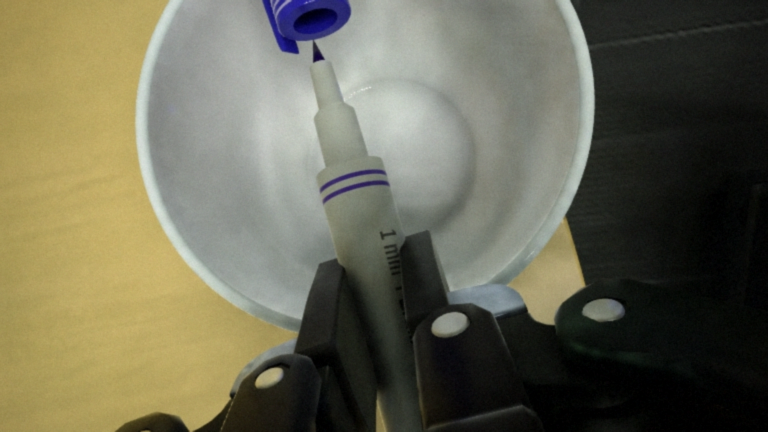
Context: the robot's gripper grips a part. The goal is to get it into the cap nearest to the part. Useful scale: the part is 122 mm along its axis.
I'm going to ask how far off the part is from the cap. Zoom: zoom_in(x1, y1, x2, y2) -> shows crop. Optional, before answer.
zoom_in(220, 0, 420, 200)
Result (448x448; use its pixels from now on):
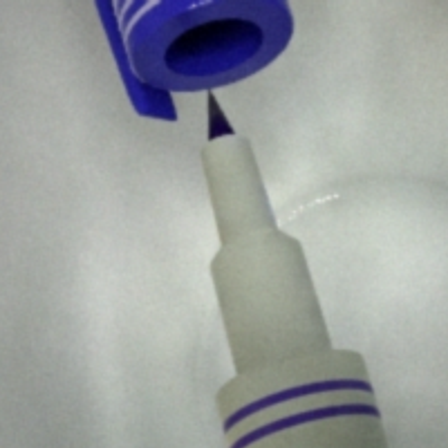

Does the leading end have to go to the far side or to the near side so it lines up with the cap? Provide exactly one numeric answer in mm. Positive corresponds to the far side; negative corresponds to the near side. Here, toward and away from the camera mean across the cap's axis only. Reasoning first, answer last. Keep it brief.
Leading end at [207, 84], cap at [214, 48]
Gap along the axis ≈ 2.8 mm
Pushed straight in, it lands at [200, 61]
Its miss has a component of 8.4 px to the far side
Scale that way ≈ 4.65 px/mm
Offset = 8.4 / 4.65 = 1.8 mm
Final answer: -1.8

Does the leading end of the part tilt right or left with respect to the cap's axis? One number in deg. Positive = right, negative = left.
1

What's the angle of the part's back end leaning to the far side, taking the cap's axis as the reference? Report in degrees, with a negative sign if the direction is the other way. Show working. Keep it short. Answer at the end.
Leading end at [207, 84]
30 mm back along its center line: [278, 336]
If it were straight, that would be at [286, 343]
The difference has a component of 7.2 px to the near side
At about 2.27 px/mm, that's 7.2 / 2.27 = 3.2 mm
Its back end leans asin(3.2 / 30) = 6° that way, so its leading end points to the far side
Final answer: -6
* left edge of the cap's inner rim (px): [164, 63]
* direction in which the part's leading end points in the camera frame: [-0.27, -0.94, 0.20]
